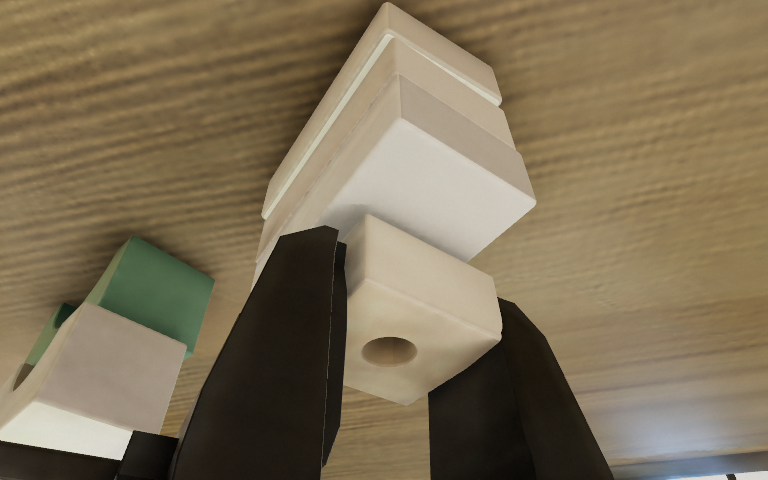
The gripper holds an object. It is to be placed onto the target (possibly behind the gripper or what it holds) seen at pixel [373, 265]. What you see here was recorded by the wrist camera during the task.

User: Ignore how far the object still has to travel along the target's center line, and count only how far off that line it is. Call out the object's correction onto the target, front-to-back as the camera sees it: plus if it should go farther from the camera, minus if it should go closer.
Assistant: -3.8 mm
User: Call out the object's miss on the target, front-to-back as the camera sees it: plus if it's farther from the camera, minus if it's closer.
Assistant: +3.8 mm
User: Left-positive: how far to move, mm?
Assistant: 3.0 mm
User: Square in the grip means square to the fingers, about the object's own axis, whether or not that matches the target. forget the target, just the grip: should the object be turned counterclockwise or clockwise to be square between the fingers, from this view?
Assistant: counterclockwise
